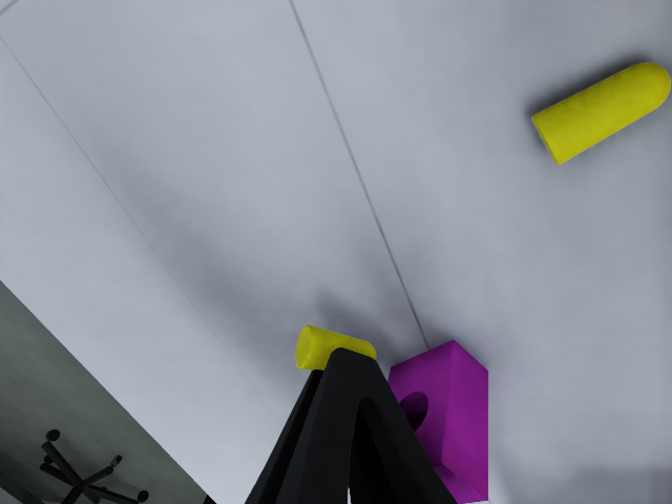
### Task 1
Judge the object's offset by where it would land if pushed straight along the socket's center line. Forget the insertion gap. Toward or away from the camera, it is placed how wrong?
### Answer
Too far away from the camera
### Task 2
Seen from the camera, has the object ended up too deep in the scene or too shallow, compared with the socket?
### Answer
Too deep
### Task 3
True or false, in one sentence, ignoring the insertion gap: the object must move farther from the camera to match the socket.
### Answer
False, it must not move farther from the camera.
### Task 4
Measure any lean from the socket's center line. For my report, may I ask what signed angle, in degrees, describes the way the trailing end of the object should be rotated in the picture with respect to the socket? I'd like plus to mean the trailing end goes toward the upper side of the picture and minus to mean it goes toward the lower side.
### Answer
+26°
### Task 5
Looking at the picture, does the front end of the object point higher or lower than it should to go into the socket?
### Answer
higher
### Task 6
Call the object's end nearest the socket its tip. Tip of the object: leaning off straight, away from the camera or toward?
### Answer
Away
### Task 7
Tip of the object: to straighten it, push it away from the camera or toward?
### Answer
Toward
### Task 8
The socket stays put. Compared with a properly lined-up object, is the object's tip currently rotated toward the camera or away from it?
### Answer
The tip is rotated 6° away from the camera.
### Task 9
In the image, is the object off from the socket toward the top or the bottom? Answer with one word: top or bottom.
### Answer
top
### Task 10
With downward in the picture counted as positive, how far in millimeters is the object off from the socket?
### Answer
-6.1 mm
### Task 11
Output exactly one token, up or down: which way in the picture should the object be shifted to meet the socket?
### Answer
down
